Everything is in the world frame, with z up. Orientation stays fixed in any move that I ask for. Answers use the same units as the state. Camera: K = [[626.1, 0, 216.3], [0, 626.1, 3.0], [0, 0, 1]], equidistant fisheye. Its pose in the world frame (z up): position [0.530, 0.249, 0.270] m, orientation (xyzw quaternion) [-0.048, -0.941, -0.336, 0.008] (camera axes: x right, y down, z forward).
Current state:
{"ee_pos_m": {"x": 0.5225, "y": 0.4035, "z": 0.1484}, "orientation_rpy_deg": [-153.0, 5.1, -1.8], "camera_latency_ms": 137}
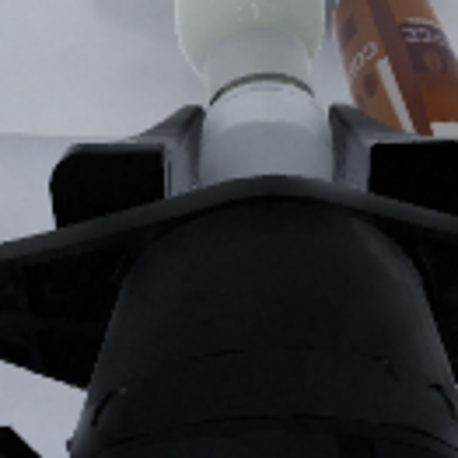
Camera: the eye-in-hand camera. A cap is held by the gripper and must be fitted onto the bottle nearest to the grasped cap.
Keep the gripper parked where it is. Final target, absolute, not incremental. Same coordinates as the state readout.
{"x": 0.5225, "y": 0.4035, "z": 0.1484}
